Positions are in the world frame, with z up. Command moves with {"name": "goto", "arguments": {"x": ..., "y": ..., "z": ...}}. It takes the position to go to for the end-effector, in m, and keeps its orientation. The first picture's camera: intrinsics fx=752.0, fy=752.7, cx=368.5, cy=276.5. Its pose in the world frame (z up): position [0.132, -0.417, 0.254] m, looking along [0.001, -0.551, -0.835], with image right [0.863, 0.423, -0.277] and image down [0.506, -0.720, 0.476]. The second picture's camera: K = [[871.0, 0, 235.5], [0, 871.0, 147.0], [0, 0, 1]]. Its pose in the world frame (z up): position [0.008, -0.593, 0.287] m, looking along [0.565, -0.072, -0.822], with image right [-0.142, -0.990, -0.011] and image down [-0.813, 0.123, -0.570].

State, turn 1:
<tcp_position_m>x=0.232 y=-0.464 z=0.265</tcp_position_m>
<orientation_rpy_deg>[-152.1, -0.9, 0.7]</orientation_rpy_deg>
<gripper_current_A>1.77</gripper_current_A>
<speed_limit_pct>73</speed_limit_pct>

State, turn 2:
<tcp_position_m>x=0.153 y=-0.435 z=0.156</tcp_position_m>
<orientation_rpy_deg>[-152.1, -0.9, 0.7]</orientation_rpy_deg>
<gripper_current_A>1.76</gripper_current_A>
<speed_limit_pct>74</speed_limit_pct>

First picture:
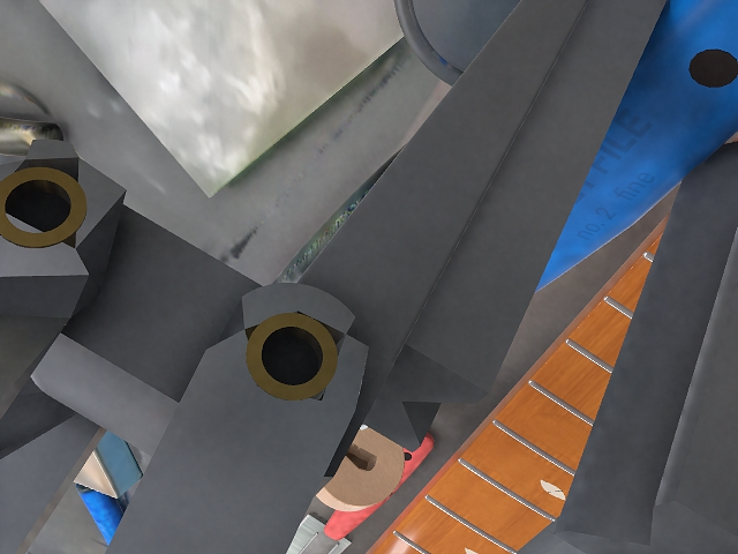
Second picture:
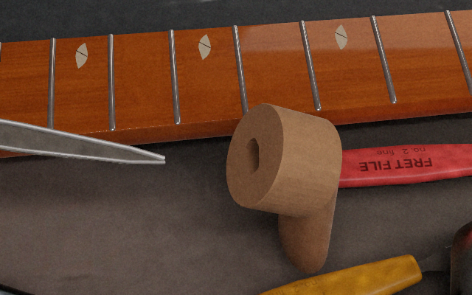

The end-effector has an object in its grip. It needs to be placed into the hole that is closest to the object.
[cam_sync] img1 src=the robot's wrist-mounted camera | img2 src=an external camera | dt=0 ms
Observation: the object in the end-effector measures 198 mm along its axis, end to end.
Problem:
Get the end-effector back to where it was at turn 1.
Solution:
{"name": "goto", "arguments": {"x": 0.232, "y": -0.464, "z": 0.265}}

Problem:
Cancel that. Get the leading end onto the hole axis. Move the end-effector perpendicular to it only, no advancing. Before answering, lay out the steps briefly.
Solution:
Now at x=0.153 y=-0.435 z=0.156
Move by x=0.008 y=-0.001 z=0.001
x: 0.153 + 0.008 = 0.161
y: -0.435 - 0.001 = -0.436
z: 0.156 + 0.001 = 0.157
Final answer: {"name": "goto", "arguments": {"x": 0.161, "y": -0.436, "z": 0.157}}
